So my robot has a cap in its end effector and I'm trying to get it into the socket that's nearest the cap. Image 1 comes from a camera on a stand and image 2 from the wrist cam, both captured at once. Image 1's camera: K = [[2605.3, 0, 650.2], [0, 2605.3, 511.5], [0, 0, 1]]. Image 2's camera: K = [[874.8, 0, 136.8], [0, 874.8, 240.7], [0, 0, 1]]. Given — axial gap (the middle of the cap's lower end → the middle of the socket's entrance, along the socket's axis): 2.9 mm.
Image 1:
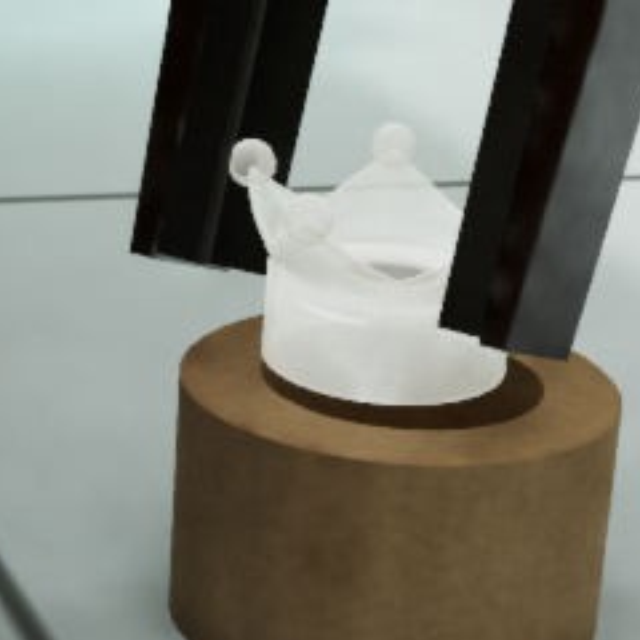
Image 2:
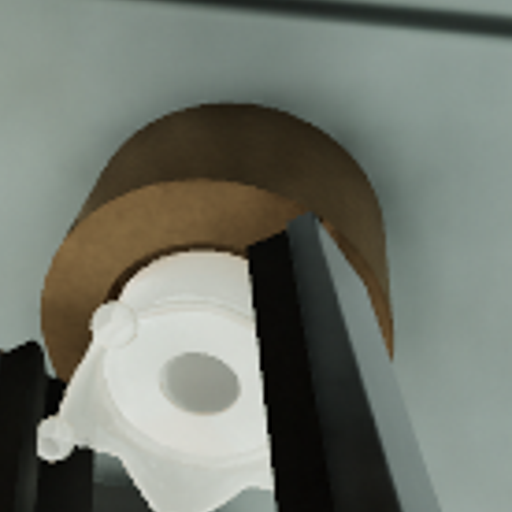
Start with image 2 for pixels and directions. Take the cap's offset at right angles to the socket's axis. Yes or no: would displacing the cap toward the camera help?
No
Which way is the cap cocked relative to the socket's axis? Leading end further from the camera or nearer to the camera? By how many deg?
0°
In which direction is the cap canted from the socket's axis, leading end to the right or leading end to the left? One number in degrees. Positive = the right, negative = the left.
1
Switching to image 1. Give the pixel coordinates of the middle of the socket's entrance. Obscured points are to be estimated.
[403, 377]
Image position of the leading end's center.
[384, 361]
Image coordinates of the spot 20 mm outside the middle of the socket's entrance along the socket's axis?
[413, 258]
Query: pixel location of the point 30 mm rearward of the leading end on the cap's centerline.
[399, 179]
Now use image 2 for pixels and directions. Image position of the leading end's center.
[210, 336]
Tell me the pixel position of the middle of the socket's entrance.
[209, 342]
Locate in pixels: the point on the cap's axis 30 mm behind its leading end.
[185, 441]
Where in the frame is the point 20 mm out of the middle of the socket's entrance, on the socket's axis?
[195, 406]
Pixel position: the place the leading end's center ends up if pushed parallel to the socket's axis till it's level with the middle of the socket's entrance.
[212, 328]
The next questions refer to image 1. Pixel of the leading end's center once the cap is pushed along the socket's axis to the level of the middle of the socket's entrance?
[382, 378]
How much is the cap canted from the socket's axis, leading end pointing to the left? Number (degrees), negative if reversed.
0
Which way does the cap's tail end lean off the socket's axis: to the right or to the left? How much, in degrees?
0°
